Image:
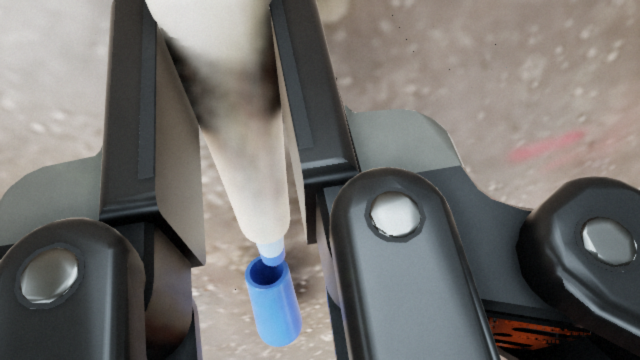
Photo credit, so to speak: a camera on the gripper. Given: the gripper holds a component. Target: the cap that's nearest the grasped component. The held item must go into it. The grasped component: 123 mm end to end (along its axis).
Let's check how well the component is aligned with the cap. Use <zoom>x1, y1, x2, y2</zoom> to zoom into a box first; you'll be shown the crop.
<zoom>220, 210, 340, 330</zoom>
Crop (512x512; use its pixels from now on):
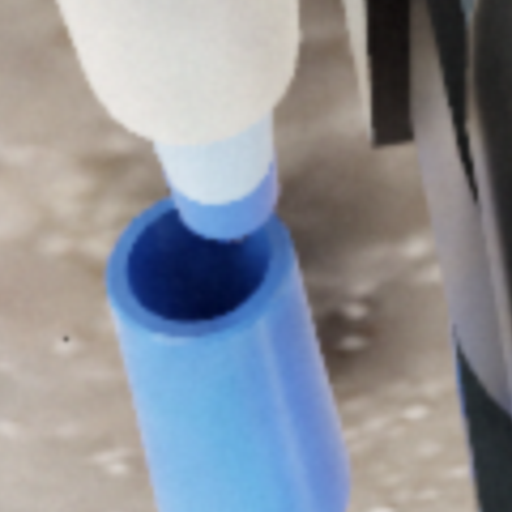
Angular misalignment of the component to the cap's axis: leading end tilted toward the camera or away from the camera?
away
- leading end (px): (236,232)
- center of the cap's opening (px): (198,259)
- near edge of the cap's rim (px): (212,319)
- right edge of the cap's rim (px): (270,240)
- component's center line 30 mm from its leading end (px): (189,31)
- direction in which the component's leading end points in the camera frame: [0.01, 0.59, 0.80]
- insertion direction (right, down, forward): [0.06, 0.75, 0.66]
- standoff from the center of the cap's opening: 2.2 mm
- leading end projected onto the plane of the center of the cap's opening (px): (240,249)
